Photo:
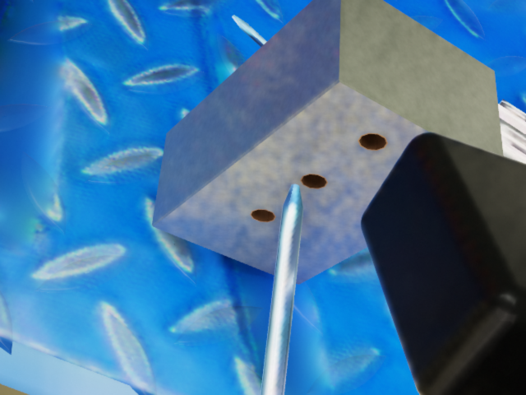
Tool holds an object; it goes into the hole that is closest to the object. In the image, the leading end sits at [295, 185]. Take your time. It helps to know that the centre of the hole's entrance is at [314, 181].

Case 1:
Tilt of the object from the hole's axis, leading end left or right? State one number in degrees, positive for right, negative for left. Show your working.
Leading end at [295, 185]
50 mm back along its center line: [276, 368]
If it were straight, that would be at [285, 358]
The difference has a component of 9.7 px left
At about 4.09 px/mm, that's 9.7 / 4.09 = 2.4 mm
Its back end leans asin(2.4 / 50) = 3° that way, so its leading end points right
Answer: 3

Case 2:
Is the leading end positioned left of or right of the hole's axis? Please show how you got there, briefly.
Leading end at [295, 185], hole at [314, 181]
Gap along the axis ≈ 4.9 mm
Pushed straight in, it lands at [296, 170]
Its miss has a component of 18.3 px left
Scale that way ≈ 3.61 px/mm
Offset = 18.3 / 3.61 = 5.1 mm
Answer: Left

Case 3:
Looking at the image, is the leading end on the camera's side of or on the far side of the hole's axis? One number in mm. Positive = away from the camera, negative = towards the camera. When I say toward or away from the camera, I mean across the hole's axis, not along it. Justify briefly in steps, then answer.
Leading end at [295, 185], hole at [314, 181]
Gap along the axis ≈ 4.9 mm
Pushed straight in, it lands at [296, 170]
Its miss has a component of 9.9 px towards the camera
Scale that way ≈ 2.04 px/mm
Offset = 9.9 / 2.04 = 4.9 mm
Answer: -4.9

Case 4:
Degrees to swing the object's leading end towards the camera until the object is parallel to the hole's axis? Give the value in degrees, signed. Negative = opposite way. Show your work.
Leading end at [295, 185]
50 mm back along its center line: [276, 368]
If it were straight, that would be at [285, 358]
The difference has a component of 13.6 px away from the camera
At about 1.56 px/mm, that's 13.6 / 1.56 = 8.7 mm
Its back end leans asin(8.7 / 50) = 10° that way, so its leading end points towards the camera
Answer: -10
